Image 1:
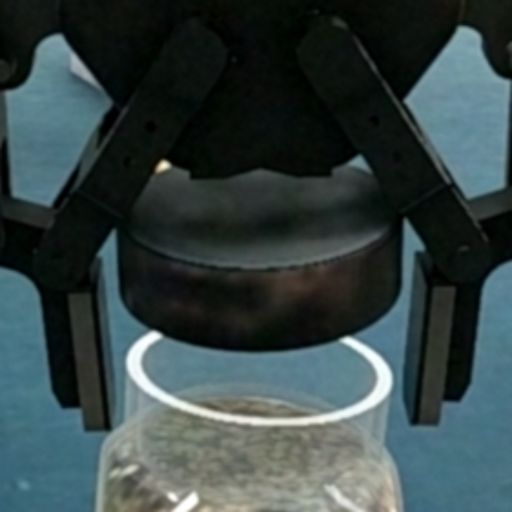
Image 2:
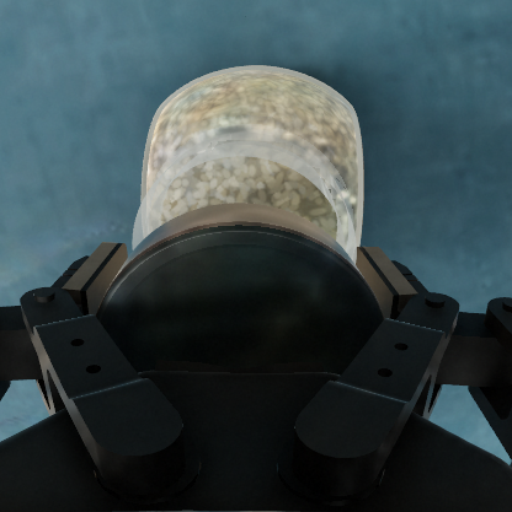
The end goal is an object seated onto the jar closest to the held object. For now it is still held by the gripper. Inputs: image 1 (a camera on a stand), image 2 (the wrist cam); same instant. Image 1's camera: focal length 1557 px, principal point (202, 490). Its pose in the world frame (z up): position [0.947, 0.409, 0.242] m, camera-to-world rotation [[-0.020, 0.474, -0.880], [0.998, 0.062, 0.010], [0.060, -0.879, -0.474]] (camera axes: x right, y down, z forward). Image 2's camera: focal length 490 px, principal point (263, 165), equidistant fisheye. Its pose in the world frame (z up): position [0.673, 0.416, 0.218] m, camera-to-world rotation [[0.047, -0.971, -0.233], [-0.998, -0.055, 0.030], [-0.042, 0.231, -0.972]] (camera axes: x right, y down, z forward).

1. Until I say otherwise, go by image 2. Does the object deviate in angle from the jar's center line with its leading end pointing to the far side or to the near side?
far side
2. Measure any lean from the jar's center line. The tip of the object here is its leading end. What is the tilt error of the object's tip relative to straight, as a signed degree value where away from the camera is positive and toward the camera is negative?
+7°
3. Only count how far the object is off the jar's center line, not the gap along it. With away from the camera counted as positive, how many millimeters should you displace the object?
-14 mm
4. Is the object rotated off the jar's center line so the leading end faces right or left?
left
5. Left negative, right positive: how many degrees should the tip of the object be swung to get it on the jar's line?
4°
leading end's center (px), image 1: (259, 284)
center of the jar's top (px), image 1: (259, 367)
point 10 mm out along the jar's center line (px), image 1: (262, 326)
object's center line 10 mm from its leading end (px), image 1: (259, 245)
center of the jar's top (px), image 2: (242, 256)
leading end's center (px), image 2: (239, 330)
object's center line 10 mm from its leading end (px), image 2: (239, 349)
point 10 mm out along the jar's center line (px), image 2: (239, 272)
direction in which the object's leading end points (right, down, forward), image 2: [-0.05, -0.12, 0.99]
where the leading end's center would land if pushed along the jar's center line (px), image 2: (244, 301)
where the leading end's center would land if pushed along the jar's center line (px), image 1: (254, 343)
